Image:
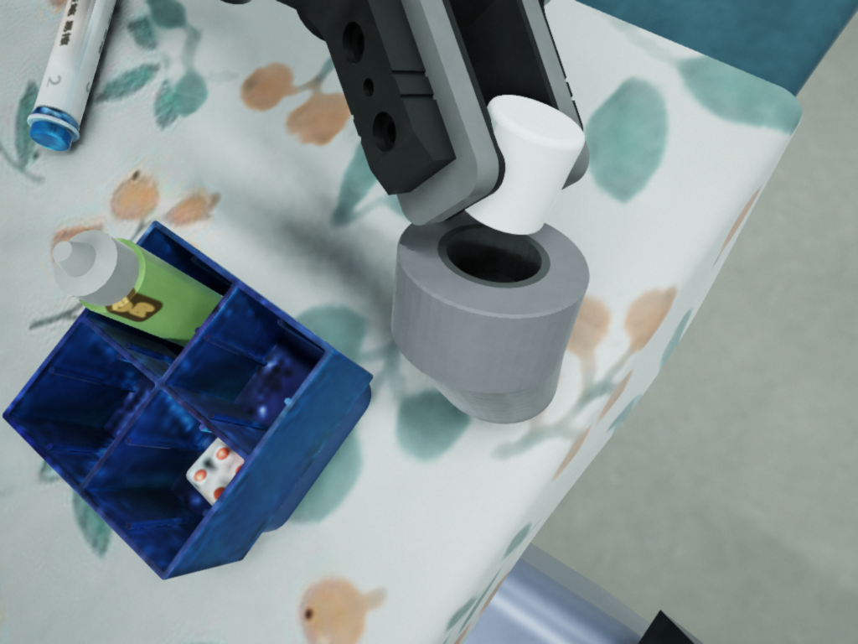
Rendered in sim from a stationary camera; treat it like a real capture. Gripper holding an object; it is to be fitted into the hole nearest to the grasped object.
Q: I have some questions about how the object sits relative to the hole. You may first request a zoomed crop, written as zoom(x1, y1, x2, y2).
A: zoom(380, 80, 640, 340)
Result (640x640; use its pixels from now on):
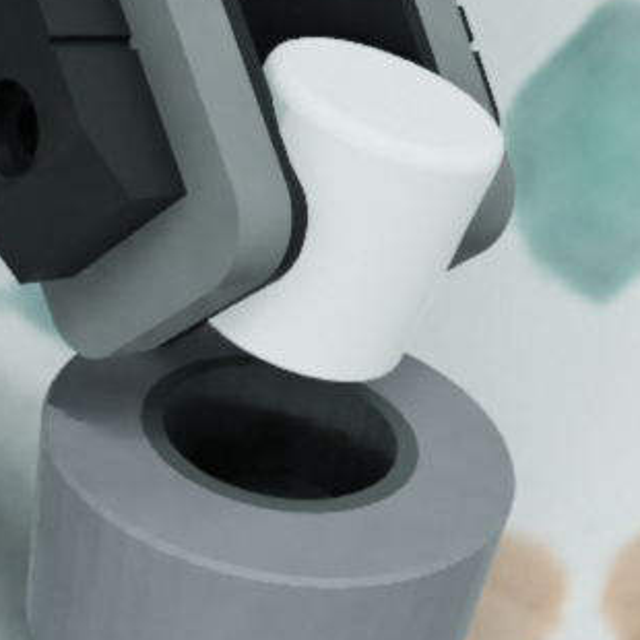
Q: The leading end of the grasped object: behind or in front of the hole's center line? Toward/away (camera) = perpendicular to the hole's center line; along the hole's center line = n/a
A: in front
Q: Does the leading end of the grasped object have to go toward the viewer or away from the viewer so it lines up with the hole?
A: away
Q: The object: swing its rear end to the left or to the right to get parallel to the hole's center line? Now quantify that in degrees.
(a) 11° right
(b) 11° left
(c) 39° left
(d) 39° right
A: b
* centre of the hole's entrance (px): [279, 428]
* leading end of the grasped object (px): [293, 314]
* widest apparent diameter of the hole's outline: 238 px
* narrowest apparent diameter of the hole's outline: 128 px
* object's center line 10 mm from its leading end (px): [344, 199]
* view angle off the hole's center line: 58°
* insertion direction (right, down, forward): [-0.10, 0.76, 0.64]
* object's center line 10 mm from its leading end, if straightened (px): [318, 192]
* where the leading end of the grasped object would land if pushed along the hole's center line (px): [268, 437]
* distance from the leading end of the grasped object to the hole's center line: 1.8 mm
